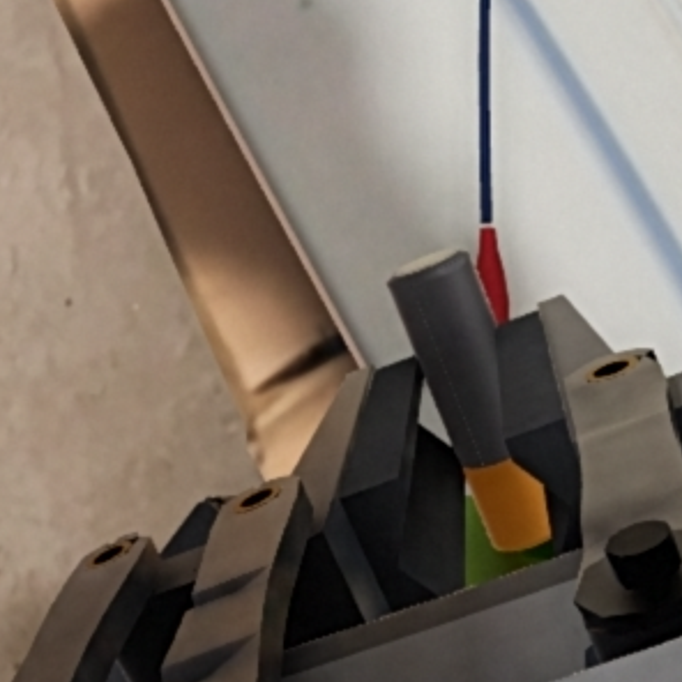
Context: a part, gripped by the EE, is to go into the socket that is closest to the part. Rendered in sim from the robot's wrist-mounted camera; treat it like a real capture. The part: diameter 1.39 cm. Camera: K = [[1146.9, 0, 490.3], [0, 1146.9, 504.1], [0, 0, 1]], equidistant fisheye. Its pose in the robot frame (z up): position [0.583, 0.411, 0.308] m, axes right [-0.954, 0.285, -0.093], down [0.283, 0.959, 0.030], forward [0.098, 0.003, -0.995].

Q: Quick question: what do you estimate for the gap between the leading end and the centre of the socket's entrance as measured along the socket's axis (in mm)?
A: 1.1
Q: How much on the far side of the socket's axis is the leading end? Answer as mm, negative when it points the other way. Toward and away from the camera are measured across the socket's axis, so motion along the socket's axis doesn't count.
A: -2.2
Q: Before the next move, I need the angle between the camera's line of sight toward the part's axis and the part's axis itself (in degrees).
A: 67
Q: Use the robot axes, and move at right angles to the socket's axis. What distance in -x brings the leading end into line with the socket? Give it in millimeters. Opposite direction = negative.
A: 4.3
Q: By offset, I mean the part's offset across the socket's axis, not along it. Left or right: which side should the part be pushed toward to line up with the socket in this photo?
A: right
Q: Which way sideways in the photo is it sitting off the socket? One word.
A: left
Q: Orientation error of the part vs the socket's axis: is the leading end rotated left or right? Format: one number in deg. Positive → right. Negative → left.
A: 3
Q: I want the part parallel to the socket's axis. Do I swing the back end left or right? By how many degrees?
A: 3 degrees right
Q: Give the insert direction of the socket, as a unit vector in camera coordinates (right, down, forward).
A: [0.29, 0.81, 0.50]
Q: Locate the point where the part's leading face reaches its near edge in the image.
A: (538, 553)
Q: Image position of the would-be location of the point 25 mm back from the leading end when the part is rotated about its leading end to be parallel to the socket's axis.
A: (491, 412)
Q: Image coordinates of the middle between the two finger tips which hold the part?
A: (479, 402)
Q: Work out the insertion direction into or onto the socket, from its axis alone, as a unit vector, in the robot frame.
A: [0.00, 0.86, -0.50]
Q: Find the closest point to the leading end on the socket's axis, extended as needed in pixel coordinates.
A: (557, 523)
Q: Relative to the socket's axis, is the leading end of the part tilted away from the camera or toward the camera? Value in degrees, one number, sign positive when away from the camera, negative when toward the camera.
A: -9
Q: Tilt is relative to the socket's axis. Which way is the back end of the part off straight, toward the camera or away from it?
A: Away from the camera, by 9°.
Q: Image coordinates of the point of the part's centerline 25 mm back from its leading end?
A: (482, 406)
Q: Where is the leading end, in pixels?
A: (534, 538)
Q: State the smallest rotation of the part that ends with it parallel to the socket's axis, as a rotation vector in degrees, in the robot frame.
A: [-9, -2, -3]
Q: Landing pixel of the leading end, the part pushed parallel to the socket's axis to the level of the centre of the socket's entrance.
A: (536, 543)
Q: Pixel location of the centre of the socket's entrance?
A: (559, 528)
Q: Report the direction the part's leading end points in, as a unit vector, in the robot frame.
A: [-0.05, 0.93, -0.36]
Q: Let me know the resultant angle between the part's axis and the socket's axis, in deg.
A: 10
